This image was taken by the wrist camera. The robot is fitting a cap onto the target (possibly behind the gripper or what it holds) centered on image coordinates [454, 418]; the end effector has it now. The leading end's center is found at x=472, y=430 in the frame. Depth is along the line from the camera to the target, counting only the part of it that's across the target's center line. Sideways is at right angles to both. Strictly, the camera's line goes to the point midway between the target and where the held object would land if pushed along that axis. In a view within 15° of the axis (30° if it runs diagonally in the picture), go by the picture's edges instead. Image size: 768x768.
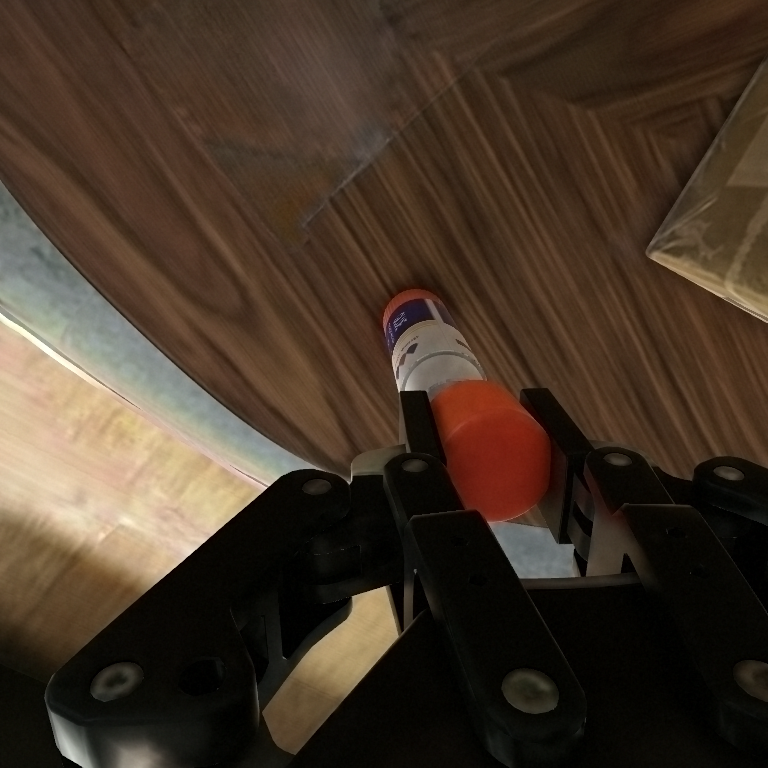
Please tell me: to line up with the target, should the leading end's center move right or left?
left

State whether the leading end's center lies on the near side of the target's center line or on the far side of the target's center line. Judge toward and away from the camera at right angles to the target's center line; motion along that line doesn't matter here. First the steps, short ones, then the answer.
Leading end at x=472, y=430, target at x=454, y=418
Gap along the axis ≈ 14.2 mm
Pushed straight on, it lands at x=462, y=408
Its miss has a component of 6.4 px to the near side
Scale that way ≈ 3.3 px/mm
Offset = 6.4 / 3.3 = 1.9 mm
So: near side

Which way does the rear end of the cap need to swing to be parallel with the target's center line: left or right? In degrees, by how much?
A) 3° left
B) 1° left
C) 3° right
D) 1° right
A
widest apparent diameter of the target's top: 87 px
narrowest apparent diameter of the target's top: 77 px
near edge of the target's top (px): x=439, y=381
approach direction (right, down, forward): [-0.07, -0.36, 0.93]
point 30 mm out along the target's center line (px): x=476, y=471
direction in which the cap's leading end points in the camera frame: [-0.08, -0.25, 0.96]
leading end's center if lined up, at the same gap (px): x=464, y=441
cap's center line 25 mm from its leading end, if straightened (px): x=494, y=479
